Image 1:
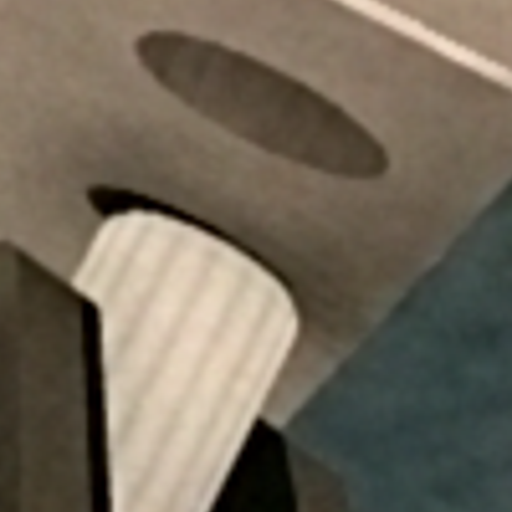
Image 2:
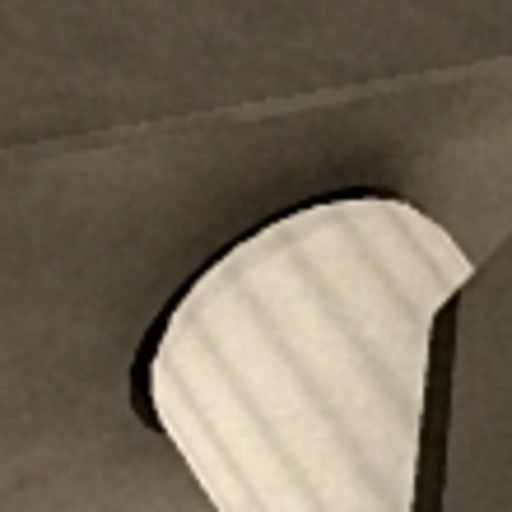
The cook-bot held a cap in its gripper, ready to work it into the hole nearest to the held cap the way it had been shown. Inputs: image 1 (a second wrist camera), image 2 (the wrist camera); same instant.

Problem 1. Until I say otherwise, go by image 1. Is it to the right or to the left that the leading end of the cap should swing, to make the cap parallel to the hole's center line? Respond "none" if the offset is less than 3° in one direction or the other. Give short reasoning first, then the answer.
Leading end at (207, 260)
10 mm back along its center line: (136, 400)
If it were straight, that would be at (138, 402)
The difference has a component of 2.5 px to the left
At about 16.4 px/mm, that's 2.5 / 16.4 = 0.2 mm
Its tail end leans asin(0.2 / 10) = 1° that way, so its leading end points to the right
So: none
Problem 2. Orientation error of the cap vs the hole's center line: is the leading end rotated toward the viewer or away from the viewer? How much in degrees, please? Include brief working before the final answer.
If it were straight, the cap would be seen about 77° from end-on
It's seen about 75° from end-on
Its tail end leans 77 - 75 = 2° toward the viewer, so its leading end points away from the viewer
So: away, 2°
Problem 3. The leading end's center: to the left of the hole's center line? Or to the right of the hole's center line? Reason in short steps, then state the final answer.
Leading end at (207, 260), hole at (188, 245)
Gap along the axis ≈ 0.4 mm
Pushed straight in, it lands at (210, 254)
Its miss has a component of 24.5 px to the right
Scale that way ≈ 16.0 px/mm
Offset = 24.5 / 16.0 = 1.5 mm
So: right
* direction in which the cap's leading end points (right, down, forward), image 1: [0.49, -0.78, 0.39]
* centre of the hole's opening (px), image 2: (281, 315)
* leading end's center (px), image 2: (285, 300)
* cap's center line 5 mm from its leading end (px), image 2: (347, 390)
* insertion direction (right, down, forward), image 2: [-0.56, -0.69, 0.46]
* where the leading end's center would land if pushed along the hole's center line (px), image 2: (279, 293)
